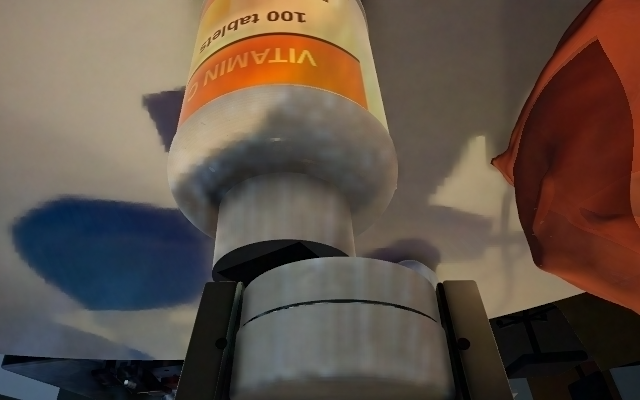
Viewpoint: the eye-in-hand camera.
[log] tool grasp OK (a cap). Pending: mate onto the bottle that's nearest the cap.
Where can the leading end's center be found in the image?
(338, 304)
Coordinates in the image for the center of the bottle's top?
(285, 277)
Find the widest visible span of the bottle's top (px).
146
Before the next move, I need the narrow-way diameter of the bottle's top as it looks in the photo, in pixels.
68
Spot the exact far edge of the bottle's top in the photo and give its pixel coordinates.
(289, 306)
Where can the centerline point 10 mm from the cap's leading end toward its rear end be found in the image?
(340, 355)
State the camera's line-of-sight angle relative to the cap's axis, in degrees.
66
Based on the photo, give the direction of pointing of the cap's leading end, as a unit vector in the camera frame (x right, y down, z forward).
[0.00, -0.79, 0.61]
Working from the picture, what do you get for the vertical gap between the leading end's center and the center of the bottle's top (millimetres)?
8
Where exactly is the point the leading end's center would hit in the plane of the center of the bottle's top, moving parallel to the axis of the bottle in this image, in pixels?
(335, 269)
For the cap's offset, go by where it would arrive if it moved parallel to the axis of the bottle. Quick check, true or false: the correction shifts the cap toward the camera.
False
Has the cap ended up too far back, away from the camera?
No
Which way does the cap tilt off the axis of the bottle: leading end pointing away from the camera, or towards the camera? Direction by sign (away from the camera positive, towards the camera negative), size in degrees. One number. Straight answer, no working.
1
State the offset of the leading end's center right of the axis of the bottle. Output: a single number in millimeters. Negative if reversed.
11
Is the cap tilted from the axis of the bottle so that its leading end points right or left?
Right
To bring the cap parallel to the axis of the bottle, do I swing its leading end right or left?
Left
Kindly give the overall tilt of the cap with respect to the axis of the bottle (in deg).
3
